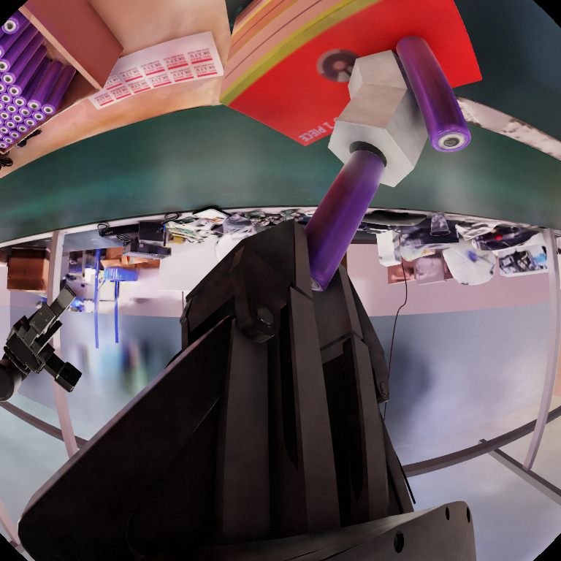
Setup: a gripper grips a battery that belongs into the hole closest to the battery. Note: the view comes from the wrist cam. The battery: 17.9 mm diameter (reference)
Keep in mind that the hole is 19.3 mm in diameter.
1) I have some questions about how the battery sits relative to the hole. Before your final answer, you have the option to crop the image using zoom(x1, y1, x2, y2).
zoom(250, 120, 450, 320)
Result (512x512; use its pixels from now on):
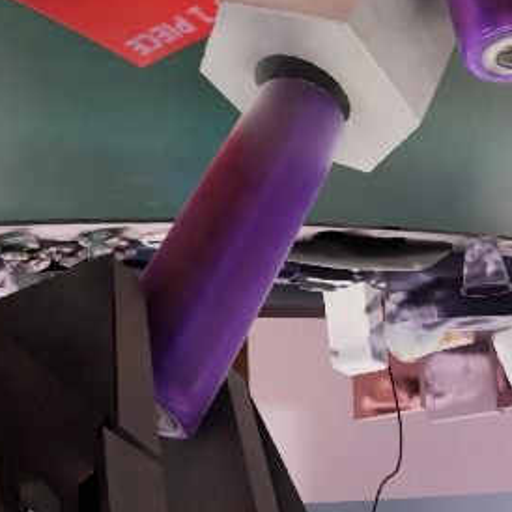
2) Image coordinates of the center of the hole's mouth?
(301, 92)
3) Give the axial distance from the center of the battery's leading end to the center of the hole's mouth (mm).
3.1 mm
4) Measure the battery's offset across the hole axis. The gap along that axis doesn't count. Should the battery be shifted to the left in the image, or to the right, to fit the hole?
It should be shifted to the left.
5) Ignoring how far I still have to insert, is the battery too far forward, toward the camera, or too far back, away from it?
It's too far back.
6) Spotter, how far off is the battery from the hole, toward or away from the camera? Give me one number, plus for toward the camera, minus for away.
-1.8 mm
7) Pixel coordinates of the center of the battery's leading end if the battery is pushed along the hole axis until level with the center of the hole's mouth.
(307, 102)
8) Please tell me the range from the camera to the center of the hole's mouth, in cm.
12.8 cm
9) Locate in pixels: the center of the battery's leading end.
(300, 114)
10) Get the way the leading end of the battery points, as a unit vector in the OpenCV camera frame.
[0.50, -0.83, 0.24]
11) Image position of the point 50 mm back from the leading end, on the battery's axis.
(182, 325)
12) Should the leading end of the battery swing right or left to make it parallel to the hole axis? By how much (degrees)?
Right, 1°
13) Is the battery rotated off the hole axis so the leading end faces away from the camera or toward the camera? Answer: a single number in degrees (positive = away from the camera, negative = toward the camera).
12
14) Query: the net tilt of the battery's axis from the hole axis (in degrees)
12°
